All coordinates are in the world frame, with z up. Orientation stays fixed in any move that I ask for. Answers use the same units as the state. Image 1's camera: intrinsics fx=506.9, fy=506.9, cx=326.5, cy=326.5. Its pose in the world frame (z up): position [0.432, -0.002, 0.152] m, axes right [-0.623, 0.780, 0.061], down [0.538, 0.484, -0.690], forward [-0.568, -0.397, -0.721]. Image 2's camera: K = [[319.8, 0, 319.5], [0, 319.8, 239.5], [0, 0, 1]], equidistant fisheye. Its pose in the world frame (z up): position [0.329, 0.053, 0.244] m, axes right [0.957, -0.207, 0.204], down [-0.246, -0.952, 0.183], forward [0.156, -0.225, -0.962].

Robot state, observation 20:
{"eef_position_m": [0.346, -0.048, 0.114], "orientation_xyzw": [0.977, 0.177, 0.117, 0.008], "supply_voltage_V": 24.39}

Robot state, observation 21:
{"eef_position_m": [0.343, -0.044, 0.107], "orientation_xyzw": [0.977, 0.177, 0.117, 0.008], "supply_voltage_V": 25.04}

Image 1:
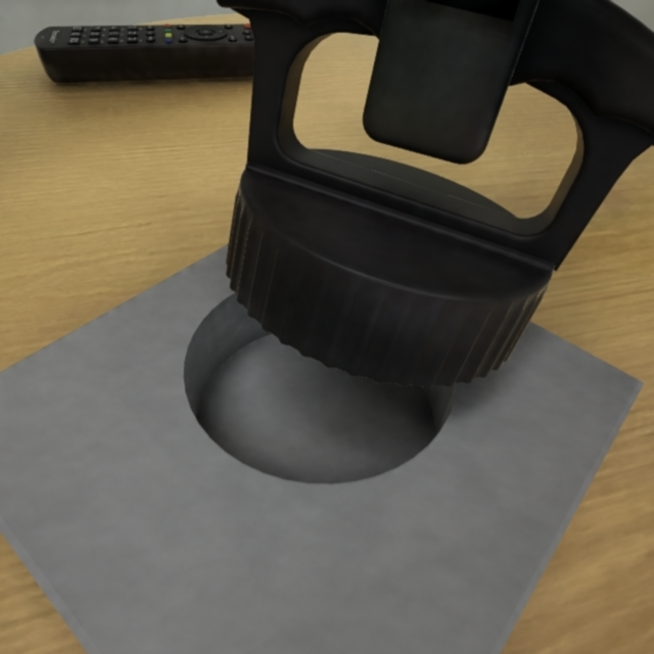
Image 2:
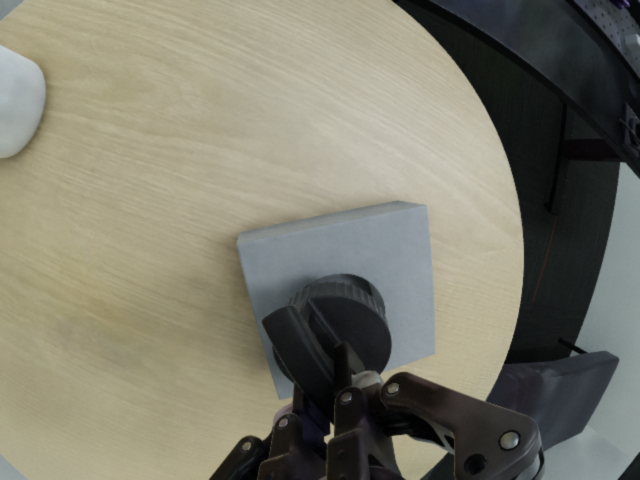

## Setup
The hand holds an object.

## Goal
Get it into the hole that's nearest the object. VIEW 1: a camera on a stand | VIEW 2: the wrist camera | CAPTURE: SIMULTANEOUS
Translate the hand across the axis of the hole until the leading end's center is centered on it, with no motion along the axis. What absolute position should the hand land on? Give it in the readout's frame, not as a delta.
[0.352, -0.051, 0.107]

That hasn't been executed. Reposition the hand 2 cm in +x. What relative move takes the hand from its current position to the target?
[0.020, 0.000, 0.000]

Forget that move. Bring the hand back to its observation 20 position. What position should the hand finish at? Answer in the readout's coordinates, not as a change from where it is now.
[0.346, -0.048, 0.114]

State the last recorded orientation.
[0.977, 0.177, 0.117, 0.008]
